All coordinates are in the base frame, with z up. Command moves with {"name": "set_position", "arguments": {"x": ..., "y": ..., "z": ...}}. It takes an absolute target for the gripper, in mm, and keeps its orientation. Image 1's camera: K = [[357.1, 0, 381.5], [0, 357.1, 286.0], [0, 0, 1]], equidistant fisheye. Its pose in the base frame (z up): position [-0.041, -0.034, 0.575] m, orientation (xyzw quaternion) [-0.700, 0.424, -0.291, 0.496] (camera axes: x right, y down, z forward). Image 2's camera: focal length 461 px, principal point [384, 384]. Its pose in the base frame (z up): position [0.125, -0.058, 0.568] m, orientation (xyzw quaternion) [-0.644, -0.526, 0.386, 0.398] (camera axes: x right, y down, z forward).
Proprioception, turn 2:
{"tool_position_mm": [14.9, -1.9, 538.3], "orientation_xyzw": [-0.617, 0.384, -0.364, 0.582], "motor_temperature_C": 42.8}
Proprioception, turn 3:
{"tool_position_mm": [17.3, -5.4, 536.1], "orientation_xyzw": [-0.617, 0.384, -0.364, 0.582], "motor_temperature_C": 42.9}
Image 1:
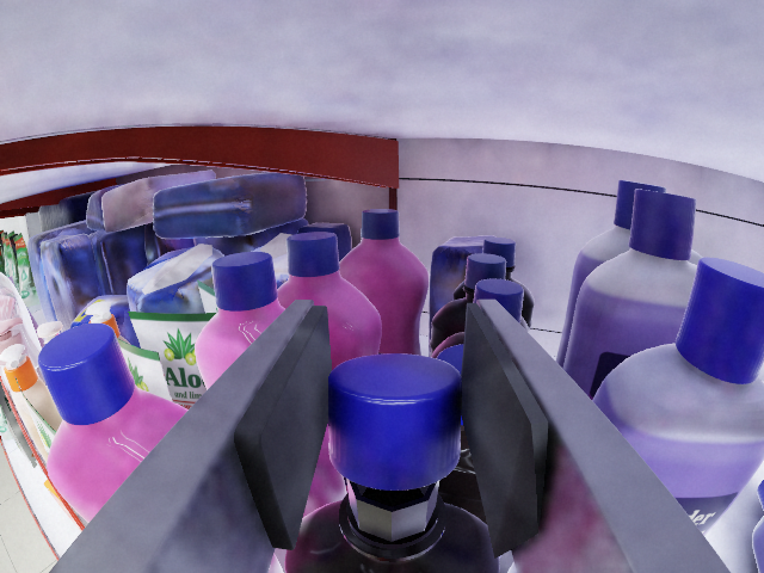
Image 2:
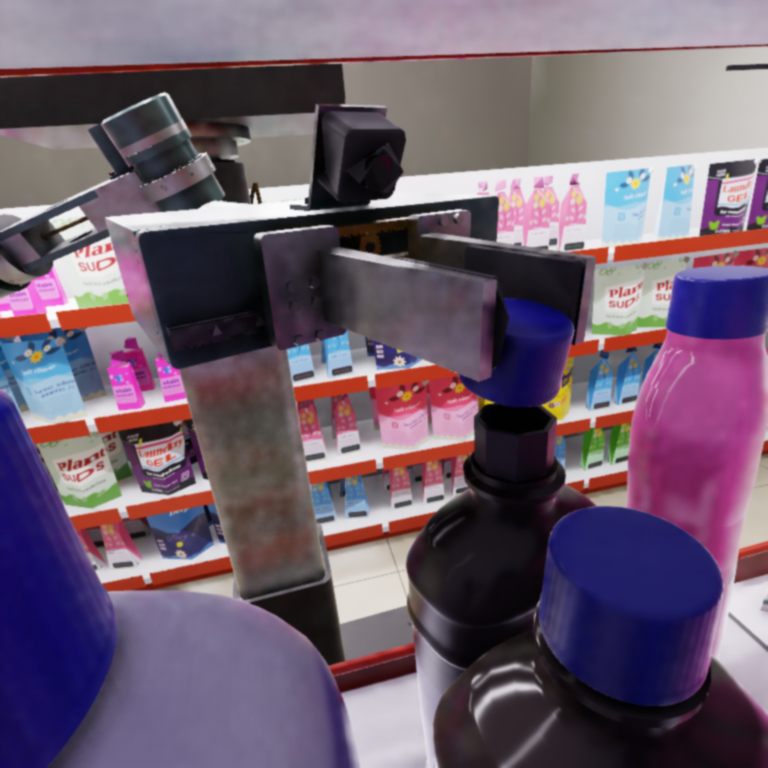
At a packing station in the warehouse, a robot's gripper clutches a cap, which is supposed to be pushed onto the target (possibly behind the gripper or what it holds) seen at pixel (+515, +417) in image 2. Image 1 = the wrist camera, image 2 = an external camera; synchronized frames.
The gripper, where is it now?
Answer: [17.3, -5.4, 536.1]
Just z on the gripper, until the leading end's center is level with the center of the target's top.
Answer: {"name": "set_position", "arguments": {"x": 17.3, "y": -5.4, "z": 524.6}}
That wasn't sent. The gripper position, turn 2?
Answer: [14.9, -1.9, 538.3]
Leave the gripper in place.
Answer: {"name": "set_position", "arguments": {"x": 17.3, "y": -5.4, "z": 536.1}}
